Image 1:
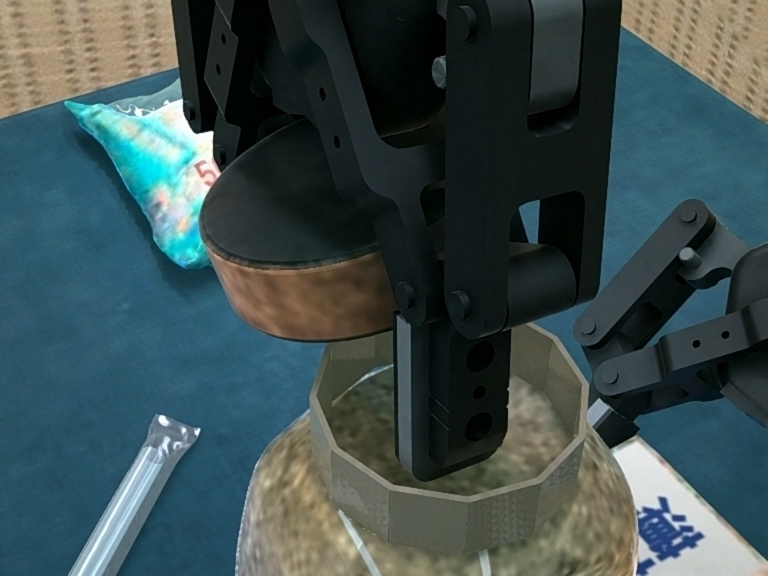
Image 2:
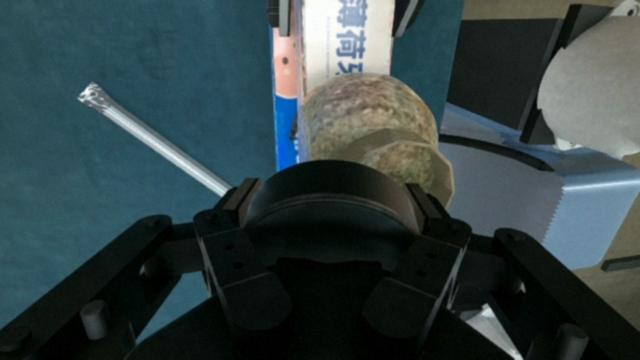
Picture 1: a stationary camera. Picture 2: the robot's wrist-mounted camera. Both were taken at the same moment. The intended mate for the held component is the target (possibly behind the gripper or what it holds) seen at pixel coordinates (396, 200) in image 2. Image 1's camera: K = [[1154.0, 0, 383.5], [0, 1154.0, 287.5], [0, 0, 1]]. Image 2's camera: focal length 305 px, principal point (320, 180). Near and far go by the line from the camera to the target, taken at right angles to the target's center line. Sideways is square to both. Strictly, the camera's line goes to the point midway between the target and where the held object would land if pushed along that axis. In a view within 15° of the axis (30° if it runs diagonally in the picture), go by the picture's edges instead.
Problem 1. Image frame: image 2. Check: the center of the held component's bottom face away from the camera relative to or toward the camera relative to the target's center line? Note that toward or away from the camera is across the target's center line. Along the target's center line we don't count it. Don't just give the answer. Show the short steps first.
Image 2: leading end at (330, 224), target at (396, 200)
Image 1: leading end at (369, 248), target at (450, 389)
Let g be the gap along the axis, d the offset away from image 2's camera, and s the offset to the right in image 2
s ≈ -29.8 mm
In image 2 it looks -8.1 mm out along the axis: 0.63 g + 0.76 d + 0.12 s = -8.1
In image 1 it looks 29.4 mm out along the axis: 0.69 g - 0.66 d - 0.29 s = 29.4
Solving: g = 13.6 mm, d = -17.2 mm
So: Toward
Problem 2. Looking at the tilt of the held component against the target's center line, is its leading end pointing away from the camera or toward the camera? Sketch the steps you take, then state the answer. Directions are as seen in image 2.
Leading end at (330, 224)
10 mm back along its center line: (329, 243)
If it were straight, that would be at (335, 239)
The difference has a component of 1.4 px away from the camera
At about 2.09 px/mm, that's 1.4 / 2.09 = 0.7 mm
Its back end leans asin(0.7 / 10) = 4° that way, so its leading end points toward the camera
So: Toward
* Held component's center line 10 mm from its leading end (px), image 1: (356, 211)
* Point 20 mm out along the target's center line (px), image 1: (456, 320)
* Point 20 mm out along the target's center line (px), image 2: (416, 225)
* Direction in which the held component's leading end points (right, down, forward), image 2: [0.05, -0.63, 0.78]
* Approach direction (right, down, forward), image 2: [-0.19, -0.45, 0.87]
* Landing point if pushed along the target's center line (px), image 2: (323, 206)
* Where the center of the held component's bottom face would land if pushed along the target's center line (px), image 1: (368, 295)
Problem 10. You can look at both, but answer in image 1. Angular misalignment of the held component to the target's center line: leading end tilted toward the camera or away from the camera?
Toward
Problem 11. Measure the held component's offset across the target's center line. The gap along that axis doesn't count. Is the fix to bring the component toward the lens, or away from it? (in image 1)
Toward the lens, 28.8 mm.
